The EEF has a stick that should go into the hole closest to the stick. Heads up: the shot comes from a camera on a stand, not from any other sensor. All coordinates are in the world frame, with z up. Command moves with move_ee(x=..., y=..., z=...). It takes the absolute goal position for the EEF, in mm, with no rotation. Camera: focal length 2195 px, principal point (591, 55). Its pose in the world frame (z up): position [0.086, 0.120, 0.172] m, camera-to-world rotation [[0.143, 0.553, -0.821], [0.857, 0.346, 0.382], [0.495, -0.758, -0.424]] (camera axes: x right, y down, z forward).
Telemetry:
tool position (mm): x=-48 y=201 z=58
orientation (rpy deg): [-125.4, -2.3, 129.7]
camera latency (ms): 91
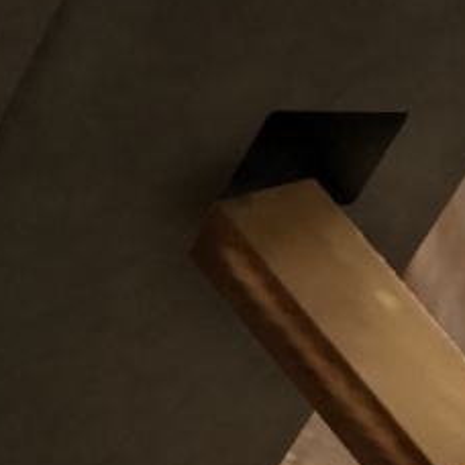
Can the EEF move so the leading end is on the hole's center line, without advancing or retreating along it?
move_ee(x=-52, y=207, z=62)

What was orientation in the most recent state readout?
[-125.4, -2.3, 129.7]
